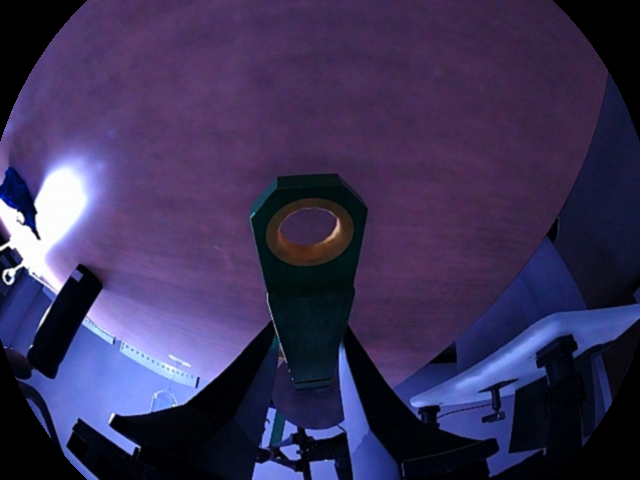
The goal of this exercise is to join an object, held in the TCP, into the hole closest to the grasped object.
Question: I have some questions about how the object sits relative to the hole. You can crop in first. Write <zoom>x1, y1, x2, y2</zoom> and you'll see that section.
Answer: <zoom>270, 320, 370, 420</zoom>
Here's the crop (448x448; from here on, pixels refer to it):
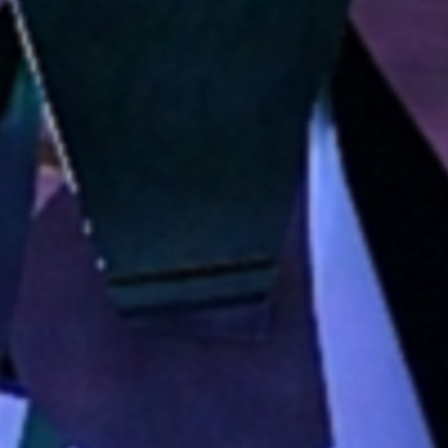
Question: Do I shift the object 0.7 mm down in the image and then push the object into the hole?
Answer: No. Tilt the object's rear end 6° left, pivoting on its leading end. Roll it 16° clockwise, as seen from its rear end. Then make that move, and guide it straight in.
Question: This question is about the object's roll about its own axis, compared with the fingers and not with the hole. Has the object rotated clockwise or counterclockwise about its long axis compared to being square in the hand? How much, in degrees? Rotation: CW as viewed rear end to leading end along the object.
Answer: Counterclockwise, 11°
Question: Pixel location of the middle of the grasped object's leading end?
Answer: (189, 284)
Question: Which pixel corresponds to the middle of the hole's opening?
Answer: (197, 303)
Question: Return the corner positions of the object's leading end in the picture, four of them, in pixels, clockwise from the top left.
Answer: (113, 263), (257, 246), (267, 303), (120, 320)
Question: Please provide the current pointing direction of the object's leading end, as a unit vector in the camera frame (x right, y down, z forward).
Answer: [-0.02, 0.75, 0.66]
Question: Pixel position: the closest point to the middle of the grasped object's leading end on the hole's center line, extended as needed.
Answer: (188, 287)
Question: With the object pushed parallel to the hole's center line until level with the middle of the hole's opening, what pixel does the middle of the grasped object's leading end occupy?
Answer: (198, 300)
